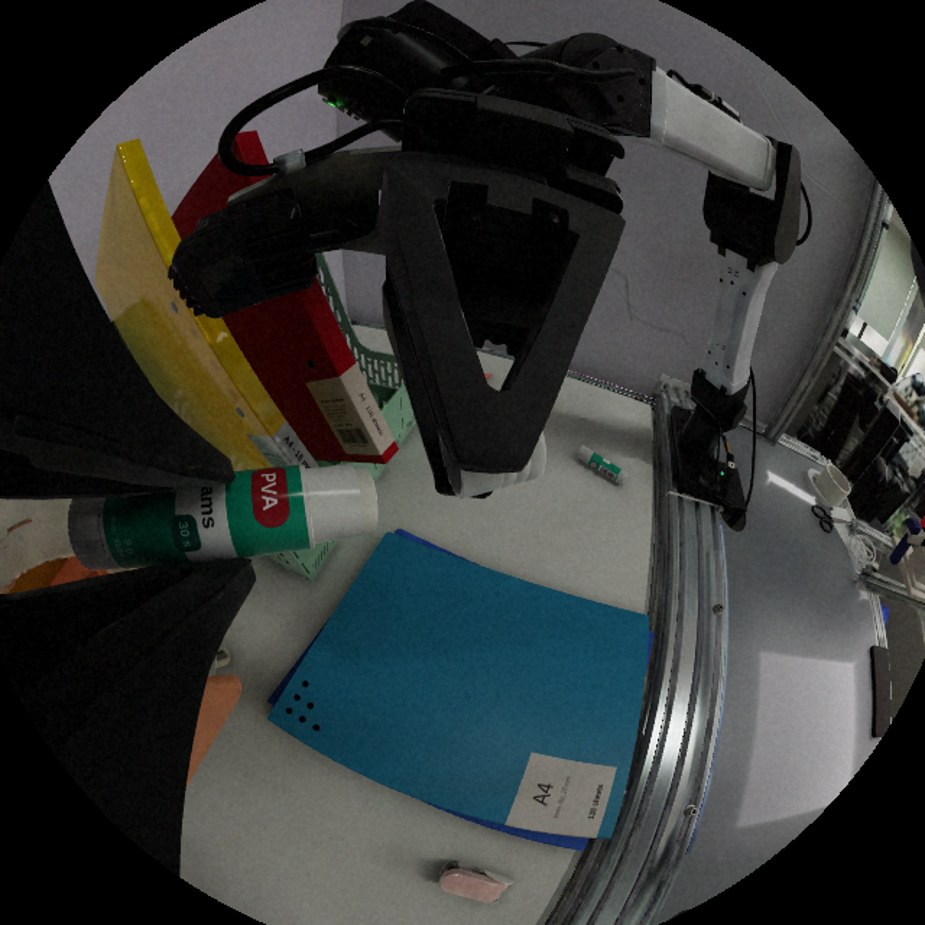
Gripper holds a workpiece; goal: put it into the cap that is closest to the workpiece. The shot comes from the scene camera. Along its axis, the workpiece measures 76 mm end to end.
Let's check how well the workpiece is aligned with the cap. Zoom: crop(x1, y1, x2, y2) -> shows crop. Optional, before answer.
crop(150, 220, 610, 680)
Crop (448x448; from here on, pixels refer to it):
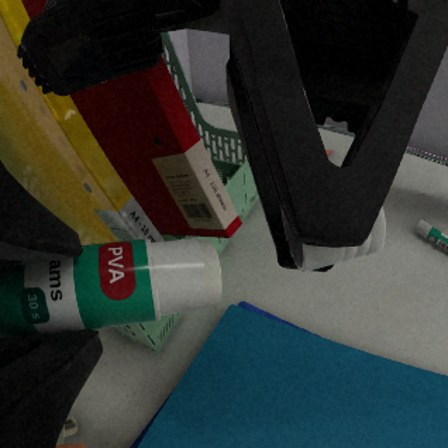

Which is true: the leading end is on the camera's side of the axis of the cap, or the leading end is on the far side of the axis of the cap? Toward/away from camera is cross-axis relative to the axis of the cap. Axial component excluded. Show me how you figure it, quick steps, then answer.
Leading end at (214, 271), cap at (292, 231)
Gap along the axis ≈ 20.1 mm
Pushed straight in, it lands at (292, 252)
Its miss has a component of 4.5 px away from the camera
Scale that way ≈ 0.76 px/mm
Offset = 4.5 / 0.76 = 5.9 mm
Final answer: far side

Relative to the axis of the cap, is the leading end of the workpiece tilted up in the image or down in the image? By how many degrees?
6° down

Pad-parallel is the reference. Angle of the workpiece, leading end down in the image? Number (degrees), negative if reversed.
0

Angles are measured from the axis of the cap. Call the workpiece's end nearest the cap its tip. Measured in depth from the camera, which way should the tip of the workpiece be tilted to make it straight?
Toward the camera

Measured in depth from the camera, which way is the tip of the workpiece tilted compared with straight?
Away from the camera

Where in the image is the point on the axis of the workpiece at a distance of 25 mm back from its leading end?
(114, 284)

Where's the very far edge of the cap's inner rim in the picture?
(286, 234)

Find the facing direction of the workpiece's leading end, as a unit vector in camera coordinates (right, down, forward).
[0.88, -0.10, 0.47]

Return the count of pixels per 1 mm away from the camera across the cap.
0.8

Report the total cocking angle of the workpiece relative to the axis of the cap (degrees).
16
